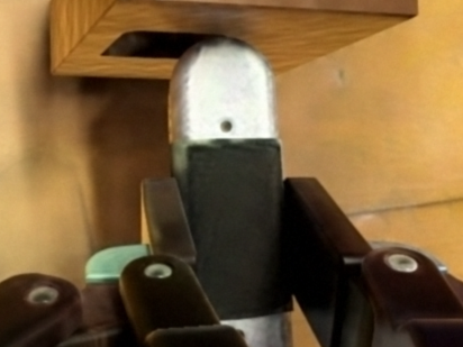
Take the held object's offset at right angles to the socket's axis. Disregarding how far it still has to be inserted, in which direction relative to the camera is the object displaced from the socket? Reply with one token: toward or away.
toward
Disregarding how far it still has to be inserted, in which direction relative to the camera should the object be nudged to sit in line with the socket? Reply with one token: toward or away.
away
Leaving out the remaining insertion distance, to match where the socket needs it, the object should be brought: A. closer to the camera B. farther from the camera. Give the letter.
B
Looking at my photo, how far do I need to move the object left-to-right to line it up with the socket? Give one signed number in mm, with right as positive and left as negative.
-13 mm
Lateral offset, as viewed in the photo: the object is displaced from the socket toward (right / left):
Right
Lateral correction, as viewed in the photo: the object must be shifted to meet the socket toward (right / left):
Left
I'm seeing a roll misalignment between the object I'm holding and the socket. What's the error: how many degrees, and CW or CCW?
18° CCW
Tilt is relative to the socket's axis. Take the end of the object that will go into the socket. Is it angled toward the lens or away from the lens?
Away from the lens
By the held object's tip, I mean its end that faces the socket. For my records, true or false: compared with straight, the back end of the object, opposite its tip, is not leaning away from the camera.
True
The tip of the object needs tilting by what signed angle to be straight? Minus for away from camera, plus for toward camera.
+5°
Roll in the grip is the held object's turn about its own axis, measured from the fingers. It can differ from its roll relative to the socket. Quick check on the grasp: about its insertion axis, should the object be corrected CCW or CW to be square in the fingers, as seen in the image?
CW
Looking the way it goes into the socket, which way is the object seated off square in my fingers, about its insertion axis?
Counterclockwise
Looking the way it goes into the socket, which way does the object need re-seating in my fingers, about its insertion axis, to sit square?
Clockwise
